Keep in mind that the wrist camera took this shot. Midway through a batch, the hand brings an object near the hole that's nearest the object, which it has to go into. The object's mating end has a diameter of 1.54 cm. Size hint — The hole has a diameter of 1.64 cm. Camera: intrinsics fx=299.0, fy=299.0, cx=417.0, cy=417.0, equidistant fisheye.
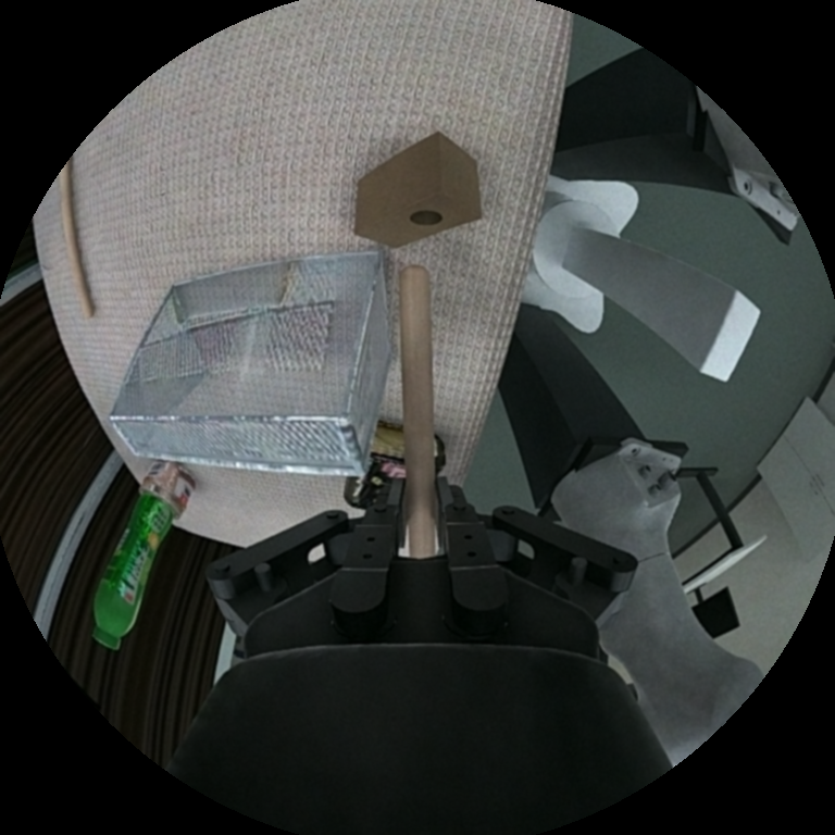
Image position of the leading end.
(413,267)
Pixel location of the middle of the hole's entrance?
(426,218)
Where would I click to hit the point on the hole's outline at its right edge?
(442,218)
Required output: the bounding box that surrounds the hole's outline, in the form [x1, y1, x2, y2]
[409, 210, 442, 225]
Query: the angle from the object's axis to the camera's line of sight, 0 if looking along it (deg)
69
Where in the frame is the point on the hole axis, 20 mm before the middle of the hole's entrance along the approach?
(426,252)
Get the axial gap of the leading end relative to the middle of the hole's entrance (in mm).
26.4
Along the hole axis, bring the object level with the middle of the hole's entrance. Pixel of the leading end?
(413,222)
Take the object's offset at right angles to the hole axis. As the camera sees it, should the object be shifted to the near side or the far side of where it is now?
the near side
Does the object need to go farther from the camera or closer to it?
Closer to the camera, by 4.4 mm.
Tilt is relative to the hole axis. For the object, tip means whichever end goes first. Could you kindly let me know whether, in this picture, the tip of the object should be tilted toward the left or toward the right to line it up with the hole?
The tip should be tilted toward the right.
